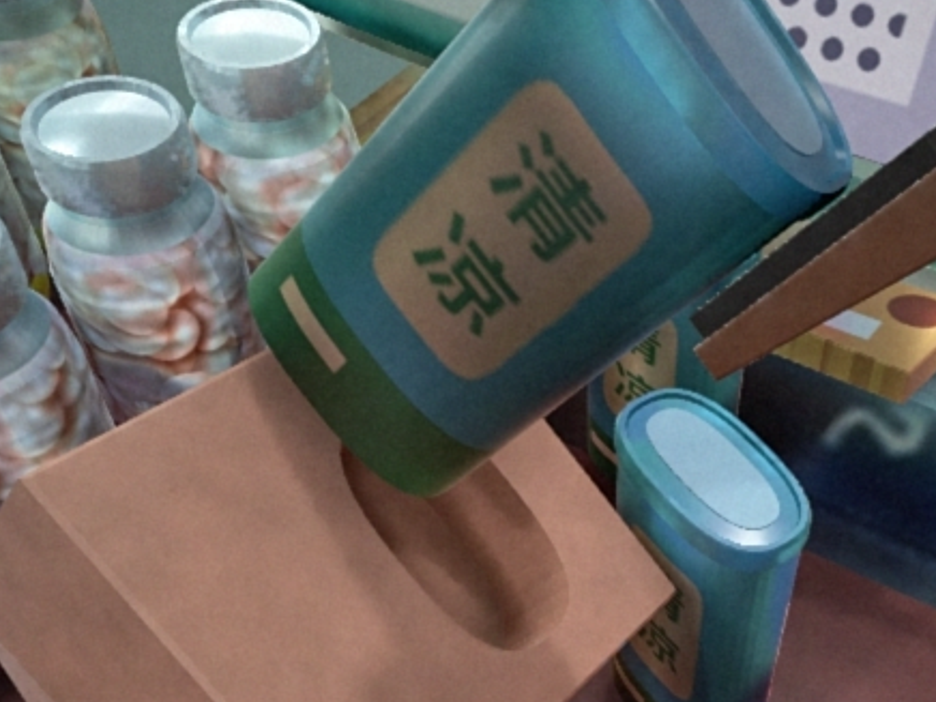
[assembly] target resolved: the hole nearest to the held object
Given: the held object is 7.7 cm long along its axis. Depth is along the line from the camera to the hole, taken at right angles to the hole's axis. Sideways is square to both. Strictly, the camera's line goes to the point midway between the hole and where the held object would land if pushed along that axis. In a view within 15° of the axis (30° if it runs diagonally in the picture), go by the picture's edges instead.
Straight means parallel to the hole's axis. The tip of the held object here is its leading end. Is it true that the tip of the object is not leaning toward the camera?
No

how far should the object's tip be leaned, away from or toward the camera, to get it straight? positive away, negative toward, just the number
+5.4°

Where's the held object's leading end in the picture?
(363, 376)

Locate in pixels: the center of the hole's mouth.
(459, 524)

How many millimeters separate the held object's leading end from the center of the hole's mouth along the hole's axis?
7.5 mm

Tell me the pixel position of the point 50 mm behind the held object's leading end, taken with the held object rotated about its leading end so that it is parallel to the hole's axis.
(548, 181)
